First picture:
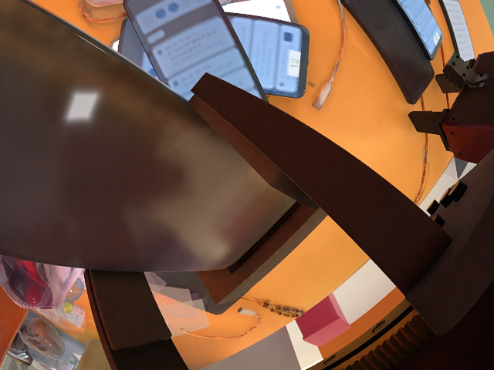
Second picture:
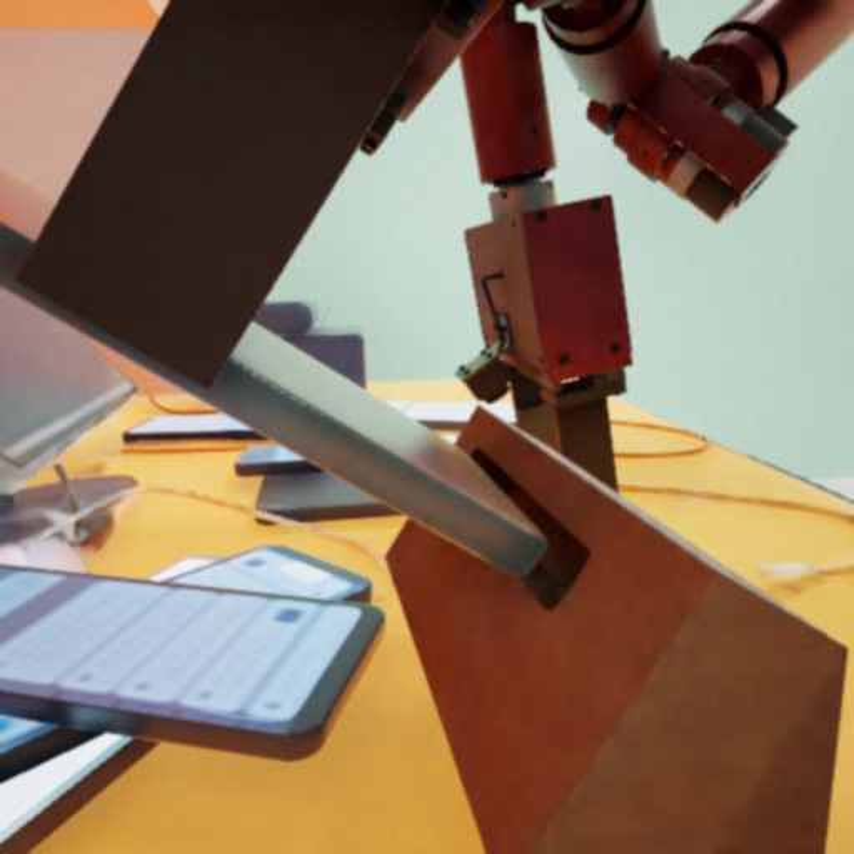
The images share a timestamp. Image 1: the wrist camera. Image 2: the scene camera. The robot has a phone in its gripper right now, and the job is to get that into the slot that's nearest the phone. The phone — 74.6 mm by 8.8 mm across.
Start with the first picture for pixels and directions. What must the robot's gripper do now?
It's lined up and straight, so slide it straight in.
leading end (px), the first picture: (261, 229)
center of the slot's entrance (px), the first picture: (263, 230)
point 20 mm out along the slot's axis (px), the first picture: (247, 226)
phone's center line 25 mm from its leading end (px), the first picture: (240, 225)
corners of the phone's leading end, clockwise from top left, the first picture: (292, 188), (301, 197), (232, 265), (226, 256)
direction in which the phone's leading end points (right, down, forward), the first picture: [0.52, 0.26, 0.81]
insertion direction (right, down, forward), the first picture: [0.54, 0.27, 0.80]
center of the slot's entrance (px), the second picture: (505, 512)
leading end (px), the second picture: (495, 506)
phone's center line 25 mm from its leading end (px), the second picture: (406, 454)
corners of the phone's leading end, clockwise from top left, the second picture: (470, 455), (556, 546), (531, 583), (454, 480)
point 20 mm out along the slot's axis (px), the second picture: (434, 472)
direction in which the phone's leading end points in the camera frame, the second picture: [0.82, 0.50, 0.27]
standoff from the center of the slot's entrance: 3 mm
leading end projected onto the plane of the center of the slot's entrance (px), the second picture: (505, 512)
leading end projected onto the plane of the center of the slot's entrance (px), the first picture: (263, 230)
